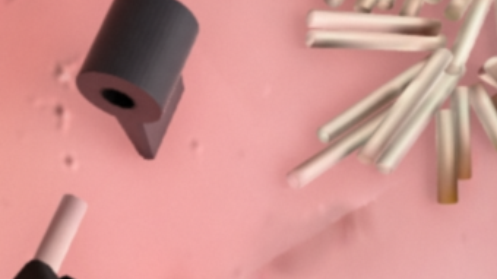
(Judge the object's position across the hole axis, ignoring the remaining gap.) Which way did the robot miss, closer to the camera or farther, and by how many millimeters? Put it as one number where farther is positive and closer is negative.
-16 mm

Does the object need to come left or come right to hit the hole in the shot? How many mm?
Left, 1 mm

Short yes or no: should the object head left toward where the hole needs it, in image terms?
Yes
